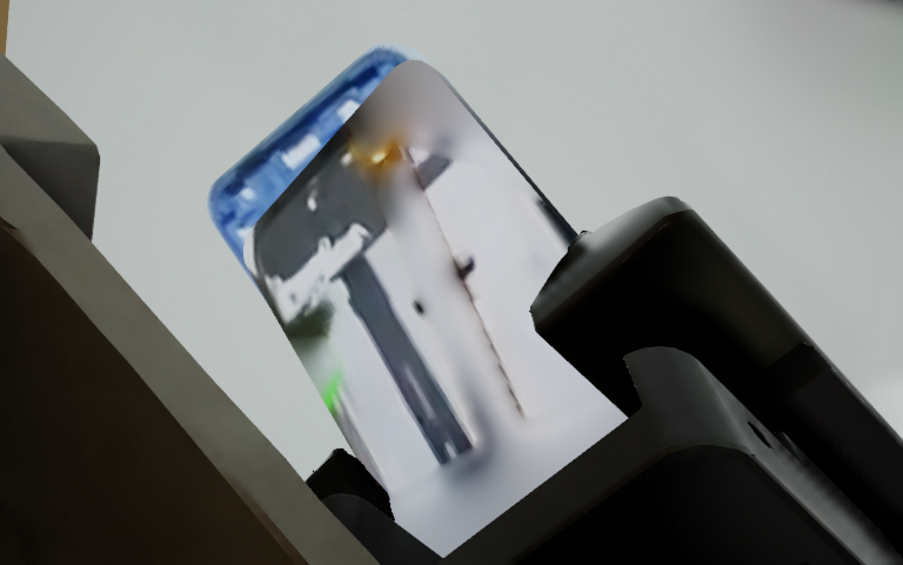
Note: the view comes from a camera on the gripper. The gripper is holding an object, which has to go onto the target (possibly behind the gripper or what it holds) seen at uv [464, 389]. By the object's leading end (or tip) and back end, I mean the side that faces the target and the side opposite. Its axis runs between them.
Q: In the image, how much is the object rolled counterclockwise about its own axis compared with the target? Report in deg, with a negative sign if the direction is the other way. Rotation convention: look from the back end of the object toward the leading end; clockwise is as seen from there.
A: 9
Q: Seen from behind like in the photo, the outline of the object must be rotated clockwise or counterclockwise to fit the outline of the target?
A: clockwise
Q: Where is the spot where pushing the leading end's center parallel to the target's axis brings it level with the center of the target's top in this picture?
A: [519, 358]
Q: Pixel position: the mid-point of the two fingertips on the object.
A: [469, 370]
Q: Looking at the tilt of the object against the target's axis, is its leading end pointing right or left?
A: Right
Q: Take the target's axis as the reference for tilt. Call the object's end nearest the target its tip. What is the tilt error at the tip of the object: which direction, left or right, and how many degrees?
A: Right, 6°
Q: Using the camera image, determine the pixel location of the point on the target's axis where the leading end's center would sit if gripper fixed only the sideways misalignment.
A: [431, 423]
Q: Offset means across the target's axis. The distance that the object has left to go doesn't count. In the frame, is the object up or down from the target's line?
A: It's up from the line in the frame.
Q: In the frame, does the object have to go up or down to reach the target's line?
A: It has to go down in the frame.
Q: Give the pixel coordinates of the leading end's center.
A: [491, 389]
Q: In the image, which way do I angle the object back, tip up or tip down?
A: Tip up
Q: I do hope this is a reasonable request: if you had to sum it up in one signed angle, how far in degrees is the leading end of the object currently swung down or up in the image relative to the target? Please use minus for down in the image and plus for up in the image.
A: -15°
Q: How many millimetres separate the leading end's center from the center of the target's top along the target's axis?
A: 23.0 mm
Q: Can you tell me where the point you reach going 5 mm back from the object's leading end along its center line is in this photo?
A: [482, 391]
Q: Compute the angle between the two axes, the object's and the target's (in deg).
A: 16 degrees
